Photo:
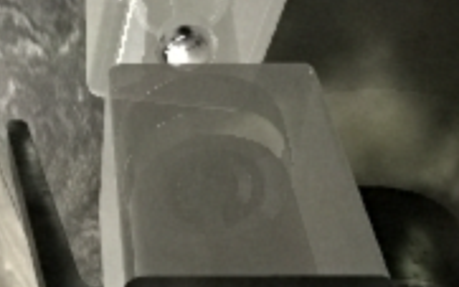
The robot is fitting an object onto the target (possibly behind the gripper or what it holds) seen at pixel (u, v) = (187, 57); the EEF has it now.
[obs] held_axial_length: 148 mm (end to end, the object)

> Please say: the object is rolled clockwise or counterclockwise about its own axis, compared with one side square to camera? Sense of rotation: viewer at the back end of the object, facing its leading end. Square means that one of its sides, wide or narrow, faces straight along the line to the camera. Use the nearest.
clockwise
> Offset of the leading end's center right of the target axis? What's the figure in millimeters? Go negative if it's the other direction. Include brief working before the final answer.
Leading end at (199, 146), target at (187, 57)
Gap along the axis ≈ 33.5 mm
Pushed straight on, it lands at (189, 55)
Its miss has a component of 2.5 px right
Scale that way ≈ 3.87 px/mm
Offset = 2.5 / 3.87 = 0.6 mm
Final answer: +0.6
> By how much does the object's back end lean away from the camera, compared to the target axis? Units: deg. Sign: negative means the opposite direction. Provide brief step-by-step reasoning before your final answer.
Leading end at (199, 146)
30 mm back along its center line: (215, 229)
If it were straight, that would be at (210, 242)
The difference has a component of 10.6 px closer to the camera
At about 2.89 px/mm, that's 10.6 / 2.89 = 3.7 mm
Its back end leans asin(3.7 / 30) = 7° that way, so its leading end points farther from the camera
Final answer: -7
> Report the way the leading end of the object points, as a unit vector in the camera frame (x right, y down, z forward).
[0.00, -0.73, 0.68]
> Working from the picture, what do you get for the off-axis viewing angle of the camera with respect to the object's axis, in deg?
38°
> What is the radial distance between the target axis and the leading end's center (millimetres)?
0.7 mm
